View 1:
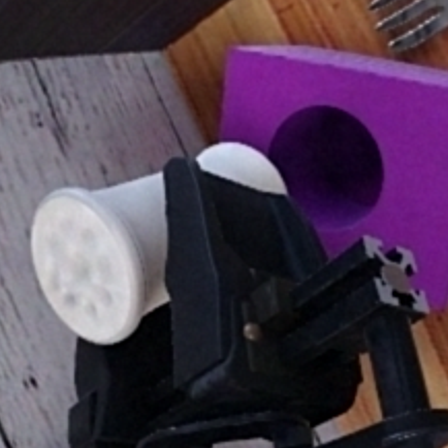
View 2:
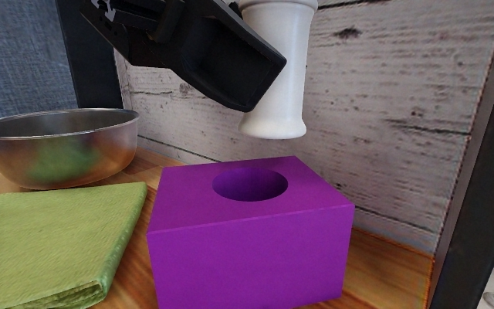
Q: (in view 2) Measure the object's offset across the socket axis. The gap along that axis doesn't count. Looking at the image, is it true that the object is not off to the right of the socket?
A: No
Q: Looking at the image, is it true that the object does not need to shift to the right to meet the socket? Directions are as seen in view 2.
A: Yes
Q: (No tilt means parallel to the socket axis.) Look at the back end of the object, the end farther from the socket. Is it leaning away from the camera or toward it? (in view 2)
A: Away
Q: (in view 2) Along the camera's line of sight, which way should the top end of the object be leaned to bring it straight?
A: Toward the camera
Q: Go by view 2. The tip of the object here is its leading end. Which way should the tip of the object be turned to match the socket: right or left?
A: Right
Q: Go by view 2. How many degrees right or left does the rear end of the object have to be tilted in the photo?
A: 2° left.
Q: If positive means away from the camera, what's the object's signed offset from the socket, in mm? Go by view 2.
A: +10.7 mm
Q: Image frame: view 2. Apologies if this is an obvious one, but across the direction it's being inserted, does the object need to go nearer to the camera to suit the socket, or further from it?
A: nearer
